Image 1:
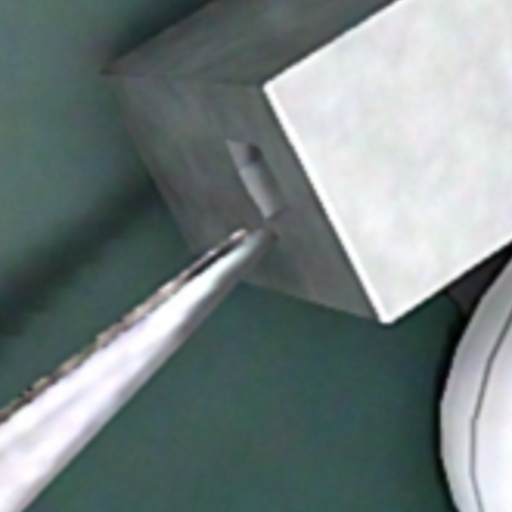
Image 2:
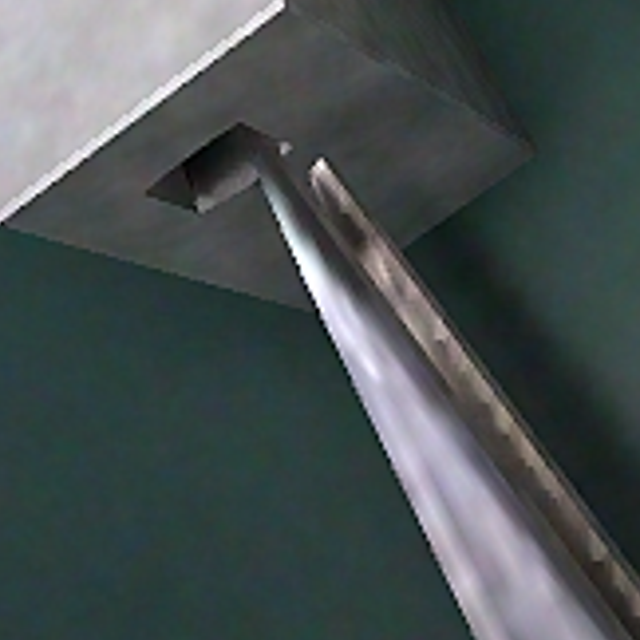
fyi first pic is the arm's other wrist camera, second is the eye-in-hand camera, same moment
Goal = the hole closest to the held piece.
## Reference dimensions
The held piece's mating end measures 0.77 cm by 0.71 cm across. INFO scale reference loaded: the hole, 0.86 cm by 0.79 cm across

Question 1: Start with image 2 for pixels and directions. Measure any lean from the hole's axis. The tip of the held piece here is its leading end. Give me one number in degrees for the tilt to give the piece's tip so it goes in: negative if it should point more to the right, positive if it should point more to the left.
-6°

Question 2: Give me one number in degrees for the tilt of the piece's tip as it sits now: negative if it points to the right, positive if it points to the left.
+6°

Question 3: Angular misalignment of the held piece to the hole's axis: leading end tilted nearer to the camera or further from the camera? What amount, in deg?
5° further

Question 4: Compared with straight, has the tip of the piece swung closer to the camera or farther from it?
farther

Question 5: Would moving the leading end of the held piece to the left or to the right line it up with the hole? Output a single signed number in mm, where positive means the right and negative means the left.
-4.7

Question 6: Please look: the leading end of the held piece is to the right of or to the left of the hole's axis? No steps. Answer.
right

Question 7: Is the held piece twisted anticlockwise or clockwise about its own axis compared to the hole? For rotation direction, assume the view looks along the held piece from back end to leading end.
anticlockwise
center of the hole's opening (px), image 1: (260, 182)
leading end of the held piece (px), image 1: (260, 233)
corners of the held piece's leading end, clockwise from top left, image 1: (240, 228), (268, 224), (280, 239), (252, 243)
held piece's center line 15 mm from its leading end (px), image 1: (143, 338)
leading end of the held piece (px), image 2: (292, 159)
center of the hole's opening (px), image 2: (221, 170)
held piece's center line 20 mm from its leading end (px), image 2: (443, 412)
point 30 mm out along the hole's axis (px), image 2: (401, 624)
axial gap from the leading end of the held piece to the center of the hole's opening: 1.9 mm
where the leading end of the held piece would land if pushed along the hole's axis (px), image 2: (282, 137)
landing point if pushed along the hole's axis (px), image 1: (276, 223)

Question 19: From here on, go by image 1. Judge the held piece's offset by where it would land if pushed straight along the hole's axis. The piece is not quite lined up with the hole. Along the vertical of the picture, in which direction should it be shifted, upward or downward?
Upward

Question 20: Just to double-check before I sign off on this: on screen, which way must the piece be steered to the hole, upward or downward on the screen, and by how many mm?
Upward, 3.9 mm

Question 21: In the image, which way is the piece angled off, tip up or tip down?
Tip up

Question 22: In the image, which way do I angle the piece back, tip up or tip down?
Tip down
